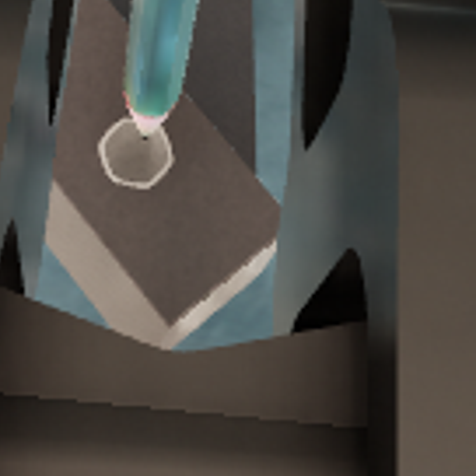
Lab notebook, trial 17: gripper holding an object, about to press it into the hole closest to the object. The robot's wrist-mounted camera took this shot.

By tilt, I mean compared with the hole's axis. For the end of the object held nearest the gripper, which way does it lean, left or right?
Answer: left
